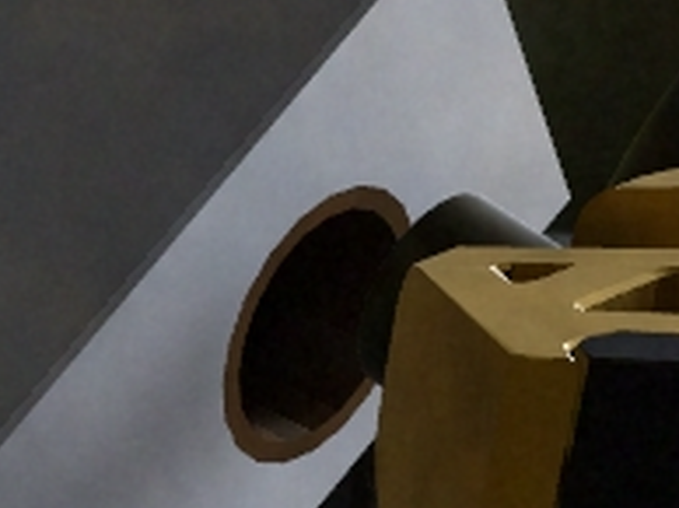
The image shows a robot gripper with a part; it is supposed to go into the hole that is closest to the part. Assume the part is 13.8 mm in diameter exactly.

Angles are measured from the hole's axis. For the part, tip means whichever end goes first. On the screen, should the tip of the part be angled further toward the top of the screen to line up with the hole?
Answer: No
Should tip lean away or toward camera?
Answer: away
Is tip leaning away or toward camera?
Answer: toward
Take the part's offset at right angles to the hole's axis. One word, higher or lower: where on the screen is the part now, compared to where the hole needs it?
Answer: higher
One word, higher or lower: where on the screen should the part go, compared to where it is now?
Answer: lower
